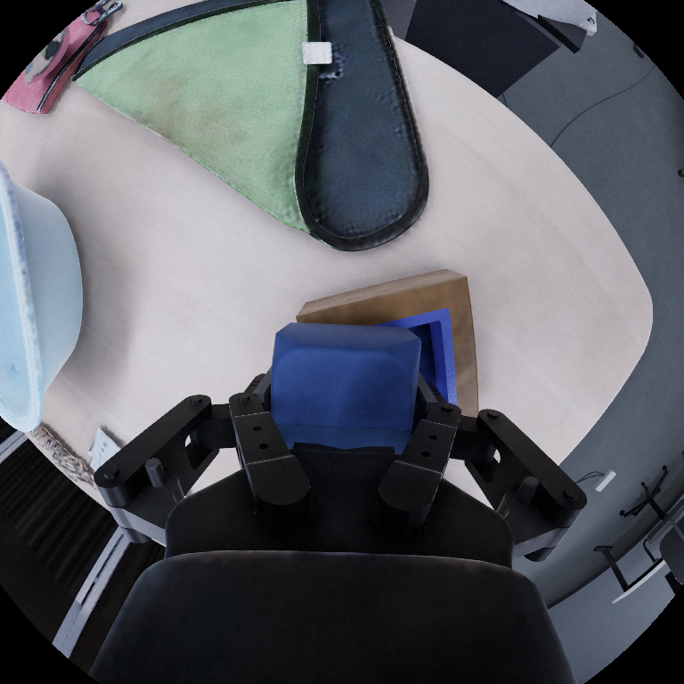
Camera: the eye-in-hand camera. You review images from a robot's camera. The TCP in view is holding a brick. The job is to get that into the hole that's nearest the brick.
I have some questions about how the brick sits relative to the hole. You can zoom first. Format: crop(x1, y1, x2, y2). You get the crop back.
crop(170, 200, 490, 520)
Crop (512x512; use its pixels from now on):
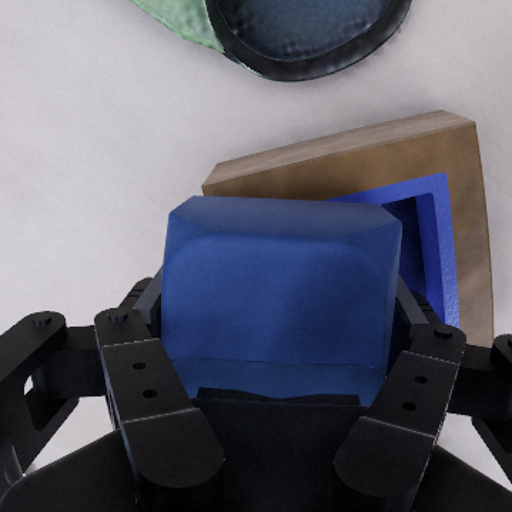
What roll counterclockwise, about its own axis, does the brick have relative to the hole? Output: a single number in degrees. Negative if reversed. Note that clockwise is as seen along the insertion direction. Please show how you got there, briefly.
Across its leading end, its midline runs from (190, 287) to (371, 295)
Matched to the hole, that would run from (194, 312) to (369, 269)
So it's rolled about 17° clockwise
So: -17
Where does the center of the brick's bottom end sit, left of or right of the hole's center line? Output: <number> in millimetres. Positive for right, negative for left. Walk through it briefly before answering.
Leading end at (281, 292), hole at (360, 295)
Gap along the axis ≈ 8.0 mm
Pushed straight in, it lands at (281, 281)
Its miss has a component of 76.9 px left
Scale that way ≈ 2.68 px/mm
Offset = 76.9 / 2.68 = 28.7 mm
So: -28.7
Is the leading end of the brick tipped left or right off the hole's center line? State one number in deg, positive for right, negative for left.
-2
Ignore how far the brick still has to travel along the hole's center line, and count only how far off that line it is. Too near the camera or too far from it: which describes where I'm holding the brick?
Too near the camera.
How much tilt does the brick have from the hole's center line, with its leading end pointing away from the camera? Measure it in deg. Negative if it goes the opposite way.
8
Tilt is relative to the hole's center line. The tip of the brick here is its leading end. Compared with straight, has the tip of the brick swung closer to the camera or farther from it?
farther
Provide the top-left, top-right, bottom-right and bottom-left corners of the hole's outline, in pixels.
(251, 235), (432, 191), (450, 345), (296, 380)
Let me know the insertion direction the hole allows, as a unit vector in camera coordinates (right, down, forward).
[0.03, -0.34, 0.94]
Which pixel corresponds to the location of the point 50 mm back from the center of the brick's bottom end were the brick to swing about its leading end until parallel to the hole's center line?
(277, 381)
